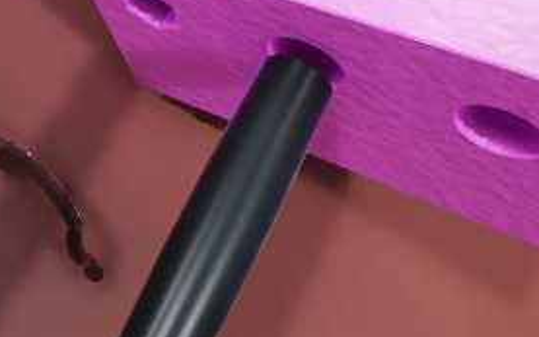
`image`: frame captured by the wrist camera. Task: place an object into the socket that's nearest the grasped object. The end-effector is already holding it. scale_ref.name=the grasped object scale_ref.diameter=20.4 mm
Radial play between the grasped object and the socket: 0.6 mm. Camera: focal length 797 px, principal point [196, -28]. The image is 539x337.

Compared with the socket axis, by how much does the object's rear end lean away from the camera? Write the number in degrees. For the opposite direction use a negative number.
1
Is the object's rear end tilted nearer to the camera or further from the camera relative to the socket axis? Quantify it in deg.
1° further
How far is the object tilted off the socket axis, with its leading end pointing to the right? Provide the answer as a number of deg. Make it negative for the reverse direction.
-1
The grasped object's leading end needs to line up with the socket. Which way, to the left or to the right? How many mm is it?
0.2 mm right
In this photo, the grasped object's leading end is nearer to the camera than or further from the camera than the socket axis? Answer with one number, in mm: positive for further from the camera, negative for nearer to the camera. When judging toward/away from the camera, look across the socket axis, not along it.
1.9
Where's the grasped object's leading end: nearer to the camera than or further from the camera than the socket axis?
Further
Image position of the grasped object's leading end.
[298, 75]
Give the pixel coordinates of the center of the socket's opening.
[305, 63]
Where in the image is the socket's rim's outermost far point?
[297, 79]
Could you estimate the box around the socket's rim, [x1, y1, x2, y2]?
[267, 37, 345, 89]
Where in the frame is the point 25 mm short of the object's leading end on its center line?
[256, 160]
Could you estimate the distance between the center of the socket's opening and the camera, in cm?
20.7 cm
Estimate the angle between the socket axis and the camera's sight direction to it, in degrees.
64
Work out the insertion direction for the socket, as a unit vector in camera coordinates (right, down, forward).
[0.48, -0.75, 0.46]
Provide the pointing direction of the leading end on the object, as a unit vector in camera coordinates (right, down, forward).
[0.47, -0.76, 0.45]
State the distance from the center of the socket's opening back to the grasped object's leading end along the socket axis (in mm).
3.1
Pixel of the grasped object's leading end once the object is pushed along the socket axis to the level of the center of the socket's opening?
[303, 66]
